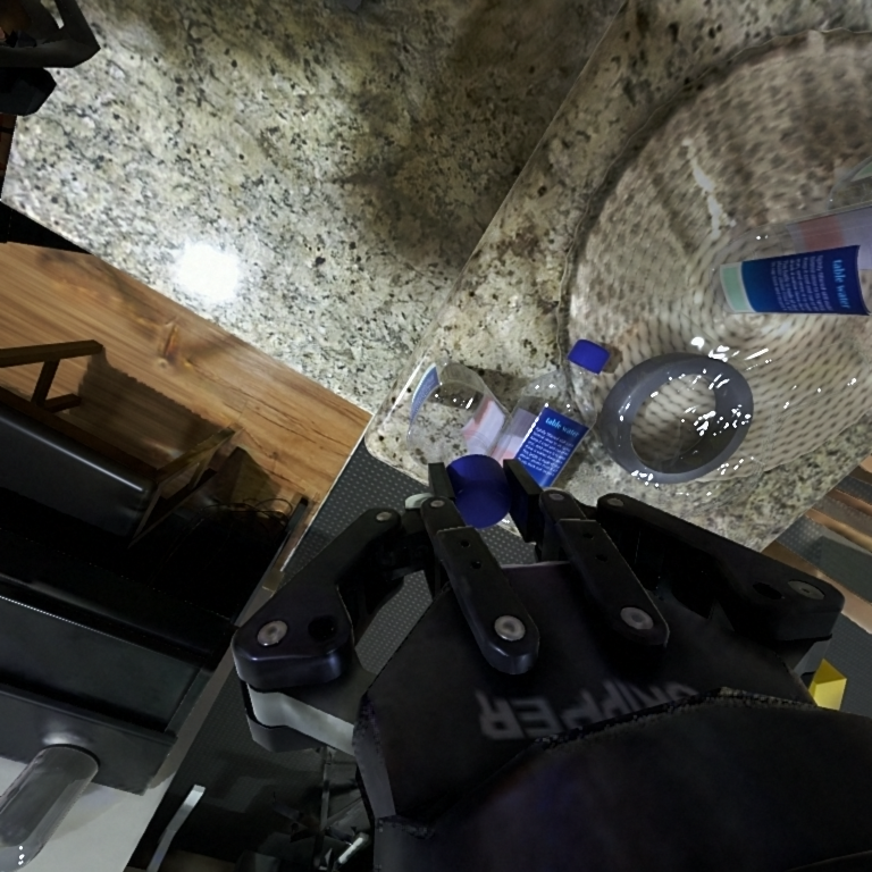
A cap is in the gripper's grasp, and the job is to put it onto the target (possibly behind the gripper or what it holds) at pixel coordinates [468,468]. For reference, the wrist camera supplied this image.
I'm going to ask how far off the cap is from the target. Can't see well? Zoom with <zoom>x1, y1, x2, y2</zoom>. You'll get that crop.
<zoom>380, 450, 500, 570</zoom>
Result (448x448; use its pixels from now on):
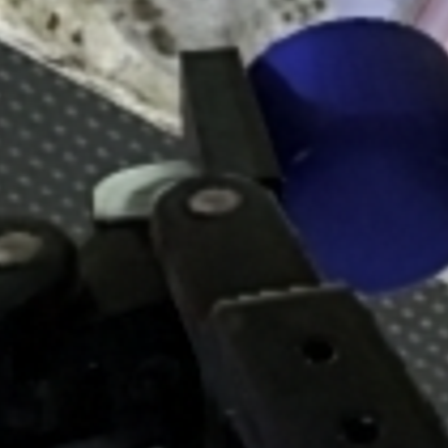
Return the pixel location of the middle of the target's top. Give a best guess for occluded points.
[333, 69]
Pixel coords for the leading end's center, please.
[344, 112]
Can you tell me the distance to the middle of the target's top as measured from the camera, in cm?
18.2 cm
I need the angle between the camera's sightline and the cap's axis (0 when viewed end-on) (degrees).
42°
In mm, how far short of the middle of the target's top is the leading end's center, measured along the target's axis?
12.3 mm
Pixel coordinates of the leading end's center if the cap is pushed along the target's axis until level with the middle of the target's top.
[332, 71]
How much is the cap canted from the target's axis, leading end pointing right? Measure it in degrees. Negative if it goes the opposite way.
0
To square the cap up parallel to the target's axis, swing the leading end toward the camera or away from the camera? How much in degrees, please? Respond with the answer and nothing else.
Away, 14°
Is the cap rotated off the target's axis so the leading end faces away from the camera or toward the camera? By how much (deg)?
Toward, 14°
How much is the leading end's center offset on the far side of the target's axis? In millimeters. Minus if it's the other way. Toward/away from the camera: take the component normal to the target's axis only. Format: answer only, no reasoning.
0.2
